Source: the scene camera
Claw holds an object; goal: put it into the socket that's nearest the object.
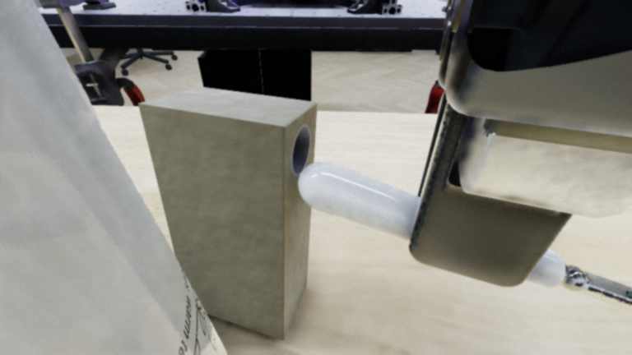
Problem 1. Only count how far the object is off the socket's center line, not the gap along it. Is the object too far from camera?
No
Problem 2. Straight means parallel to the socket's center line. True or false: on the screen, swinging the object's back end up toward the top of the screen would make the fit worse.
False
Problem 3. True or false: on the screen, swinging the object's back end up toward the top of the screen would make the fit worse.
False
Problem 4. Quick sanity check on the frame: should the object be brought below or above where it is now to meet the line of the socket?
Above
